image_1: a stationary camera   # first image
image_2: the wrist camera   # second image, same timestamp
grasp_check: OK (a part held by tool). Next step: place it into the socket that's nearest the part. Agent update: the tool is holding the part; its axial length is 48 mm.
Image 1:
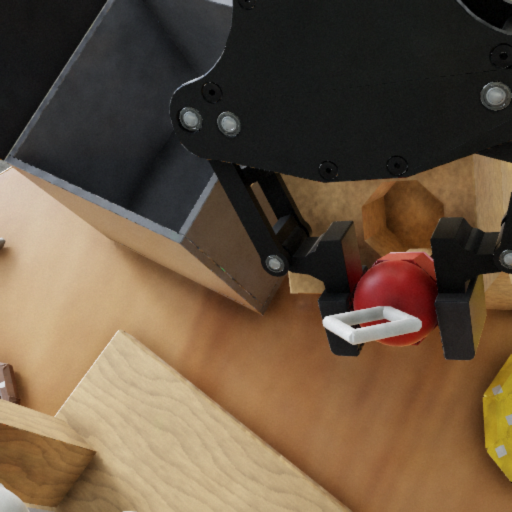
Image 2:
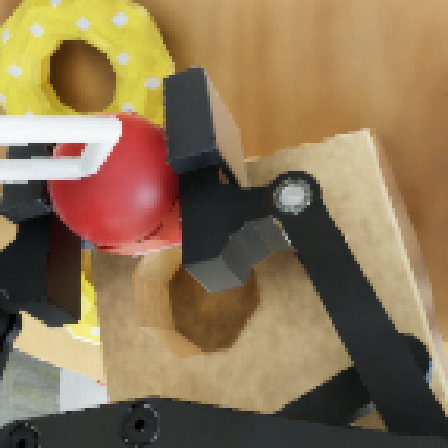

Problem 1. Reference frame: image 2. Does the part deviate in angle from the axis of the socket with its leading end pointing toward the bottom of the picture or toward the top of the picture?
up
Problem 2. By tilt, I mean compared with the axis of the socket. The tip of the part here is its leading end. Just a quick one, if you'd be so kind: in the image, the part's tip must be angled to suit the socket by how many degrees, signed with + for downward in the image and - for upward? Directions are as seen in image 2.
+4°
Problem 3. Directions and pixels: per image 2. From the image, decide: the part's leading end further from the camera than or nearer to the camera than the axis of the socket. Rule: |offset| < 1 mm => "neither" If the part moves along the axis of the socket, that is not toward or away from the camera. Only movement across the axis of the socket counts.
further
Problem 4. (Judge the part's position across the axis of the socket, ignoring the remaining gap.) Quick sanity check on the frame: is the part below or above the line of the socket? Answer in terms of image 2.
Above
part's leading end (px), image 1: [410, 292]
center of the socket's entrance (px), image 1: [402, 222]
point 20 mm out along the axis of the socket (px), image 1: [378, 238]
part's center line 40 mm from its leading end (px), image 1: [364, 328]
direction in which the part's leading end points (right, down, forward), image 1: [0.43, -0.16, 0.89]
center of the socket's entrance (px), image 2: [193, 287]
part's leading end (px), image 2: [148, 190]
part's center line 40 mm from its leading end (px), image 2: [21, 143]
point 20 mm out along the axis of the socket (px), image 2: [153, 275]
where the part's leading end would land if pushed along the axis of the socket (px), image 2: [162, 199]
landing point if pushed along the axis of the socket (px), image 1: [418, 285]
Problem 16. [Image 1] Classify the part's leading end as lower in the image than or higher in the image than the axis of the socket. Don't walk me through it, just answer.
lower
